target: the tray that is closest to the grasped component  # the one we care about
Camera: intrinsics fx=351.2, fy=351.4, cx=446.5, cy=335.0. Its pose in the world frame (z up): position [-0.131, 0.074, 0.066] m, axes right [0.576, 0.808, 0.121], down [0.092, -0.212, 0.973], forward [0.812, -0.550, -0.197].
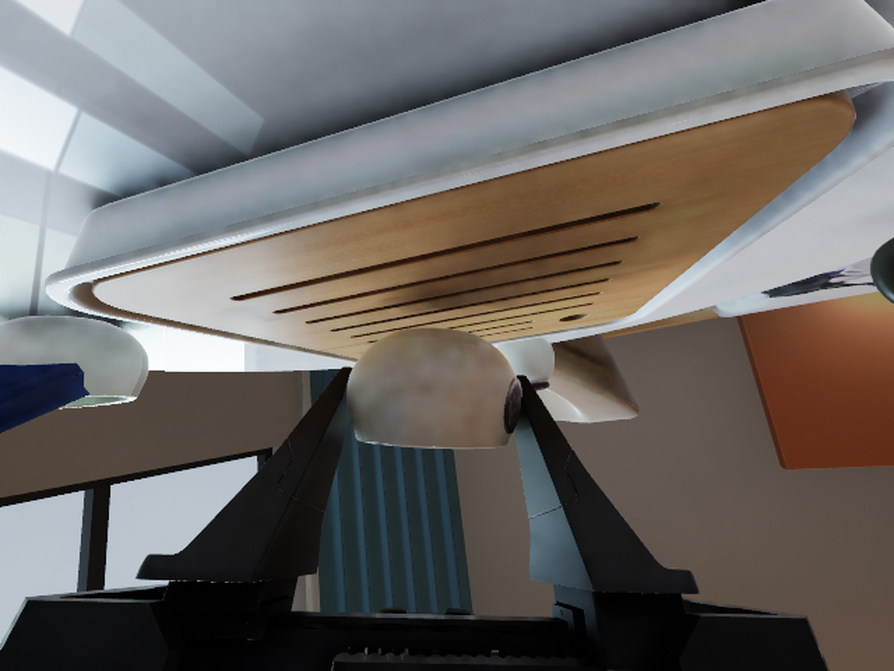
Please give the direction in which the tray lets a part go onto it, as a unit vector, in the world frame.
[0.00, 0.00, -1.00]
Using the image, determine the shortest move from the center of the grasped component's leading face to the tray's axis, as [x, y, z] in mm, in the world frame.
[22.6, 0.1, 0.0]
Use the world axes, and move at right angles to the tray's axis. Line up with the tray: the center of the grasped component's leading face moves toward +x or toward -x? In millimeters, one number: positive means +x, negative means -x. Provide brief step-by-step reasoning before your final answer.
Move to the right ≈ 12.5 mm, along [0.55, 0.84, 0.00]
Move further from the camera ≈ 18.8 mm, along [0.84, -0.55, 0.00]
x: 12.5 × 0.55 + 18.8 × 0.84 = 22.7 mm
So: +22.7
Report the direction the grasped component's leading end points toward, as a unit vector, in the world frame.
[0.11, 0.12, -0.99]
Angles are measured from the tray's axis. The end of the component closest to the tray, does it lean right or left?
It leans right.
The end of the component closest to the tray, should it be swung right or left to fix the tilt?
It should be swung left.
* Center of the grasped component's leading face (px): [436, 338]
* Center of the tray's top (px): [462, 312]
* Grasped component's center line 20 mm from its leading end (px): [434, 387]
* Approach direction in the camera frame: [-0.12, -0.97, 0.20]
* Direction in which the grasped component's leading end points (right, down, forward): [0.04, -0.98, 0.22]
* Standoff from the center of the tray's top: 14.2 mm
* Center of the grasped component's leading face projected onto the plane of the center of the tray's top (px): [432, 304]
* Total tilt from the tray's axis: 9°
